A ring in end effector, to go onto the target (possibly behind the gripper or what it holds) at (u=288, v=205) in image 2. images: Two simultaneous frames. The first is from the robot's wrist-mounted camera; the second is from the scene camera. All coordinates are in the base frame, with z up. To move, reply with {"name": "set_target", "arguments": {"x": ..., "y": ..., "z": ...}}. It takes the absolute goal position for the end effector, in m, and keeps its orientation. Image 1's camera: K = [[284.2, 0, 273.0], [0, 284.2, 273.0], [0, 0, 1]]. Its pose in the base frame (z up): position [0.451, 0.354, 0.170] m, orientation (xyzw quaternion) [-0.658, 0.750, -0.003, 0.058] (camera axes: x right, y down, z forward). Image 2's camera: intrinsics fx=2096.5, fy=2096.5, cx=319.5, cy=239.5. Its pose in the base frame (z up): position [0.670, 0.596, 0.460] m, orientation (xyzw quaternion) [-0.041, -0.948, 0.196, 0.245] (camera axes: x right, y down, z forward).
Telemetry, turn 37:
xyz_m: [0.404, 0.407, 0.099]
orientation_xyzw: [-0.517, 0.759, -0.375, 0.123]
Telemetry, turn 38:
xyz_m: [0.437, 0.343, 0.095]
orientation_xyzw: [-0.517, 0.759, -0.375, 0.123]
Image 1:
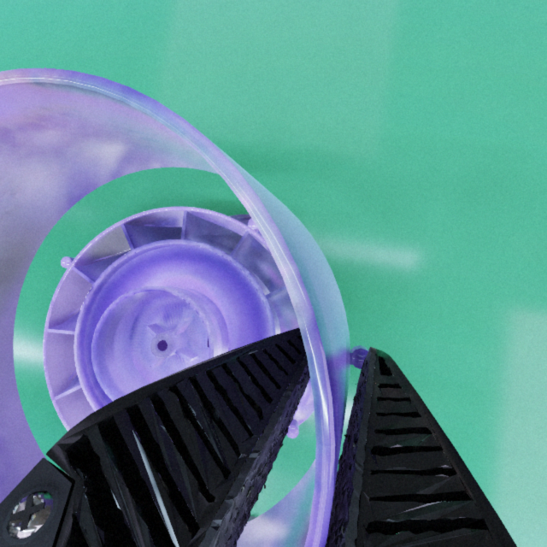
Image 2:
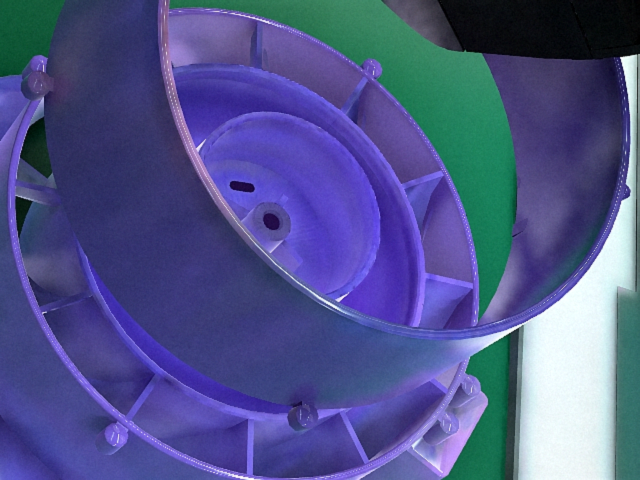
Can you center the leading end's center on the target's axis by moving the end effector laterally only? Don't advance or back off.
{"name": "set_target", "arguments": {"x": 0.434, "y": 0.353, "z": 0.095}}
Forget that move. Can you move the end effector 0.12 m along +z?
{"name": "set_target", "arguments": {"x": 0.437, "y": 0.343, "z": 0.215}}
